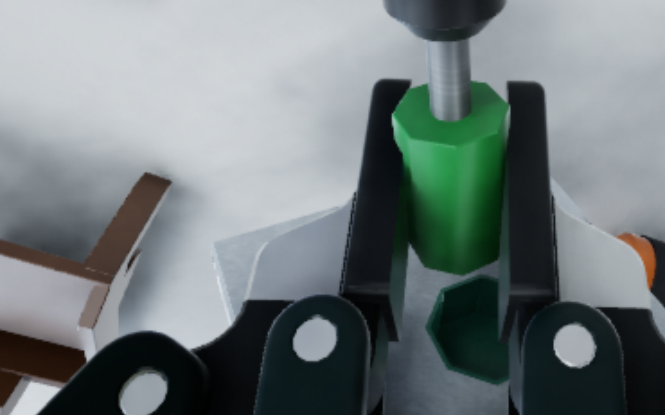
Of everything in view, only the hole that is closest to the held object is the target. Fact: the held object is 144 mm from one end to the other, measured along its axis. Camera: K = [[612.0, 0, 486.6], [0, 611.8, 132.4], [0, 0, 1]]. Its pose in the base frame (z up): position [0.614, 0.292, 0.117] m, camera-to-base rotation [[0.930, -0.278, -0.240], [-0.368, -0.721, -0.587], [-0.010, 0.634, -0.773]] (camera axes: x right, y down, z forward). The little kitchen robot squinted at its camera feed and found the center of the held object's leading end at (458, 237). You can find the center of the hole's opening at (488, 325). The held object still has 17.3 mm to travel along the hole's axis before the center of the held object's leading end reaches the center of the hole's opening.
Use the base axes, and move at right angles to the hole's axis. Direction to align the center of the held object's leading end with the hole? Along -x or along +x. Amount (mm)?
6.7 mm +x
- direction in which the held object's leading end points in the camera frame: [0.01, 0.78, 0.63]
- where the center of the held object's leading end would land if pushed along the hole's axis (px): (449, 296)
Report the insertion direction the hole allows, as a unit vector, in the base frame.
[-0.48, -0.88, 0.00]
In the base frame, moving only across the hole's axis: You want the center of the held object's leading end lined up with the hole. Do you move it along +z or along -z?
+z
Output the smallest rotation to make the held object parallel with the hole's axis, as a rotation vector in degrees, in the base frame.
[0, 0, -8]
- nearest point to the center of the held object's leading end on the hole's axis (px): (501, 266)
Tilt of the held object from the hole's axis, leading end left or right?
right
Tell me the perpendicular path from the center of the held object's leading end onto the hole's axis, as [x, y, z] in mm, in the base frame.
[6.7, -3.7, 5.6]
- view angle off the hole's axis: 34 degrees
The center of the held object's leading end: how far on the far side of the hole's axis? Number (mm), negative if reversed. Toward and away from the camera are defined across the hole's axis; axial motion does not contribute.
4.6
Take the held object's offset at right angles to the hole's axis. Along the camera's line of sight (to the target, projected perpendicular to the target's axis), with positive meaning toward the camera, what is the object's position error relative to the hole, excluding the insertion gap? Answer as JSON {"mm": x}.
{"mm": -4.6}
